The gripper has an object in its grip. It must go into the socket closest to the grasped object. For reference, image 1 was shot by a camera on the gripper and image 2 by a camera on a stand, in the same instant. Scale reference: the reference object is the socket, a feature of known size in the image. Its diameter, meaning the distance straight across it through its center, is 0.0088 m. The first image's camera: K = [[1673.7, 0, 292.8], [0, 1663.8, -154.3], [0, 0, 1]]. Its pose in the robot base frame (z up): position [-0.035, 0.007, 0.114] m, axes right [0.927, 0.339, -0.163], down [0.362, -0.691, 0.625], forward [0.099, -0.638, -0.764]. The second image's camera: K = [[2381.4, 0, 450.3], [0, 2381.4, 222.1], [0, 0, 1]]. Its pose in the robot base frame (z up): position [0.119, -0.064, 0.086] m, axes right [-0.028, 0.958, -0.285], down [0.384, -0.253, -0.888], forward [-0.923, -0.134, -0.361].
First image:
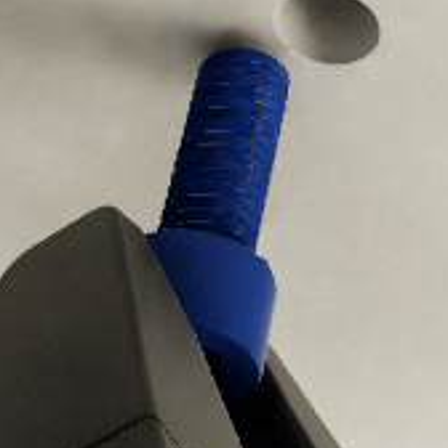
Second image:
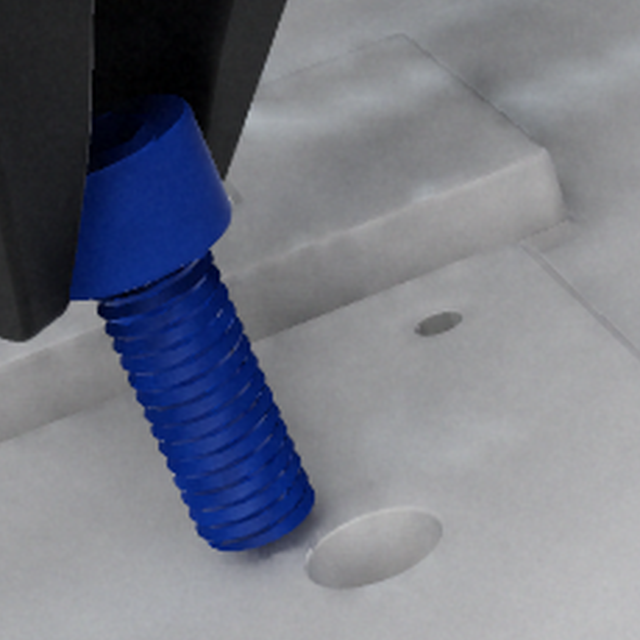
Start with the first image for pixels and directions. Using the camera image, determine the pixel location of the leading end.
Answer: (244, 77)

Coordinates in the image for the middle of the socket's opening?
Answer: (326, 28)

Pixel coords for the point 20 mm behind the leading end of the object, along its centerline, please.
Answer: (199, 271)

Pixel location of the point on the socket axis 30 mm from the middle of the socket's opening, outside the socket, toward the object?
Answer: (264, 323)

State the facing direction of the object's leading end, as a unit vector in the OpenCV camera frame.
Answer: [0.16, -0.67, 0.73]

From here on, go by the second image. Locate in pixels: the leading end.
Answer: (258, 516)

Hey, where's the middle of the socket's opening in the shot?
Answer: (373, 545)

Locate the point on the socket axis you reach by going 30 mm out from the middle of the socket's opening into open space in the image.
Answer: (222, 118)

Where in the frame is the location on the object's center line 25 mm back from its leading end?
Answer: (110, 184)

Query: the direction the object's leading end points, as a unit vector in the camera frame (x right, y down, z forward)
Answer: [0.33, 0.87, 0.38]

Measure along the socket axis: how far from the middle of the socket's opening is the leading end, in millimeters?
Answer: 1.6 mm

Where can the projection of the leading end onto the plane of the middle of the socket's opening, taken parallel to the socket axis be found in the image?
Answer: (265, 537)

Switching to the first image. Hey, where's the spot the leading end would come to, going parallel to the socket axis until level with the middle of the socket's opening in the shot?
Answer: (248, 63)

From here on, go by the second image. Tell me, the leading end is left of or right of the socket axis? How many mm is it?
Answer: left, 6.3 mm

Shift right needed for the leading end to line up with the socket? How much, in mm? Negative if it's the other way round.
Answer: 6.3

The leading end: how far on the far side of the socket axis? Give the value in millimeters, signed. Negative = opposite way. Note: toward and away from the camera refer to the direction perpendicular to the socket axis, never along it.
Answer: 6.3

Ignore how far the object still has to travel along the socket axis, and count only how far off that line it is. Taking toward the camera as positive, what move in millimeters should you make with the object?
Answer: 6.3 mm

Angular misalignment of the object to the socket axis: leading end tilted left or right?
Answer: right

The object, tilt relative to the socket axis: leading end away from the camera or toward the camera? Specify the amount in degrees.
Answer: away, 1°
